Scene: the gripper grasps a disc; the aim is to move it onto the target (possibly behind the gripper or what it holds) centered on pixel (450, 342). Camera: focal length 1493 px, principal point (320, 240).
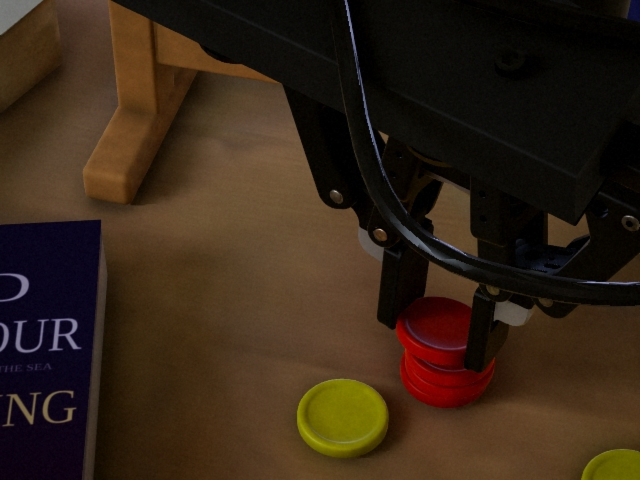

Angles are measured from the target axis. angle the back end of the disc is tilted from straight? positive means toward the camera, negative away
-9°

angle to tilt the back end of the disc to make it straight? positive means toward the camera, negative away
+9°

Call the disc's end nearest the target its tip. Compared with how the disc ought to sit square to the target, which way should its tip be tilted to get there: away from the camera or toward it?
Away from the camera

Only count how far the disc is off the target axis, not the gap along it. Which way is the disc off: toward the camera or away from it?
Toward the camera, 3.8 mm.

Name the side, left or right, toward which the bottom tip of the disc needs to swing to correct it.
right

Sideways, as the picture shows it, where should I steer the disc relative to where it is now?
Further right

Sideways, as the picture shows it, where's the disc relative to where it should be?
Too far left

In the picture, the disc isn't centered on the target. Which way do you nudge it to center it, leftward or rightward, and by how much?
Rightward, 3.8 mm
